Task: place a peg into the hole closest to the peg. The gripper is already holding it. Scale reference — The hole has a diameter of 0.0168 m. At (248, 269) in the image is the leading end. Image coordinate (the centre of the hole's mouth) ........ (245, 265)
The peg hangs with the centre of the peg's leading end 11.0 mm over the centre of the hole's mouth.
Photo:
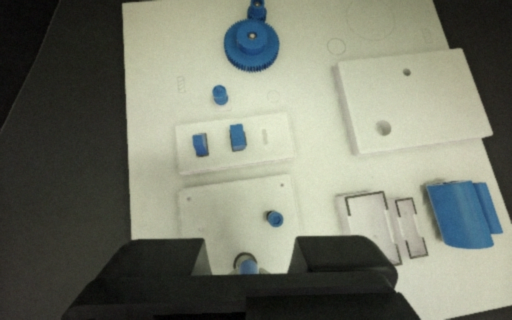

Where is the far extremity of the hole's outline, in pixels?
(245, 275)
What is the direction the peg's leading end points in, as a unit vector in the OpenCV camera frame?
[-0.04, 0.18, 0.98]
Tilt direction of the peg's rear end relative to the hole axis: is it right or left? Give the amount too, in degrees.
1° left
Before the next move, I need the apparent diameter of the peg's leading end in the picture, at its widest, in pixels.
20
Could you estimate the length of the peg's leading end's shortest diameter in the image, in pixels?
19
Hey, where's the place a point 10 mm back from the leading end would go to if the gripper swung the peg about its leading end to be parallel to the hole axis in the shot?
(248, 273)
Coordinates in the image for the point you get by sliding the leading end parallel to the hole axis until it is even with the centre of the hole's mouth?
(248, 264)
